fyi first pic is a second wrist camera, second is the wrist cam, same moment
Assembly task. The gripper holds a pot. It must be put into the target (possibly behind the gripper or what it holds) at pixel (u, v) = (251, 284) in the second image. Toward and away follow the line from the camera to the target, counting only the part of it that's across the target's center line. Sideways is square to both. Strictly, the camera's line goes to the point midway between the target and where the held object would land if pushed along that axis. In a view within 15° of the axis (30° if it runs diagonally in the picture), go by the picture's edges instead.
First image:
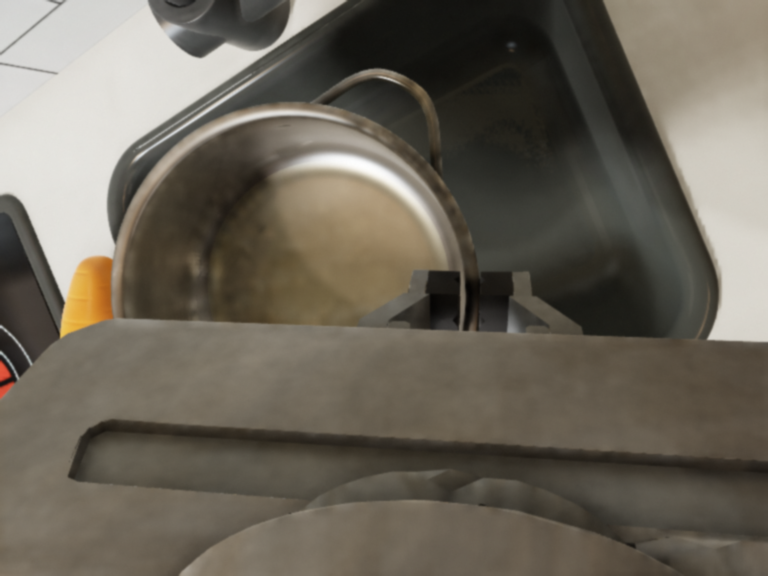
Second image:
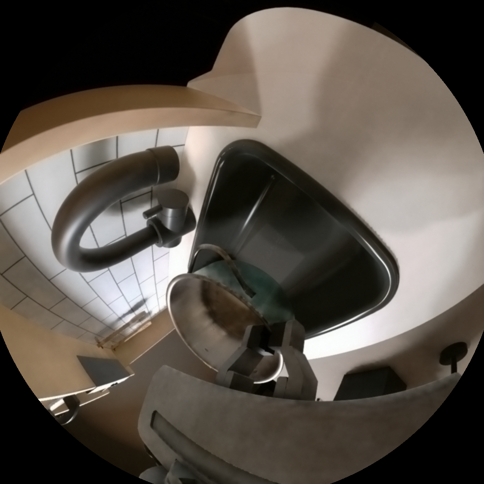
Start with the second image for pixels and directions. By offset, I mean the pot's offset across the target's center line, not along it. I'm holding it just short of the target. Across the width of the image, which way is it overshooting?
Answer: To the right.
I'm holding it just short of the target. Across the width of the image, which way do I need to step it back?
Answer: To the left.
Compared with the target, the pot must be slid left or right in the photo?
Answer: Left
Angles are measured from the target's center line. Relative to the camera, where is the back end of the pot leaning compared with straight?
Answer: Toward the camera
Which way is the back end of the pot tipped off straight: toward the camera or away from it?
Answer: The back end is tipped toward the camera.
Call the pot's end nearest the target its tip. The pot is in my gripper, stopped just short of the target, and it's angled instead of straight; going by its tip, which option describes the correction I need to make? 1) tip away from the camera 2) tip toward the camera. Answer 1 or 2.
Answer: 2
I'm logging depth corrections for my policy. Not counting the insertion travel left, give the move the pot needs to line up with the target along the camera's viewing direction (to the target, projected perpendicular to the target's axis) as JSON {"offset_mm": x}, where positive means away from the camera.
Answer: {"offset_mm": -9.8}
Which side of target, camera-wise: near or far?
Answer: Far.
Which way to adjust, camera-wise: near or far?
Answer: Near.
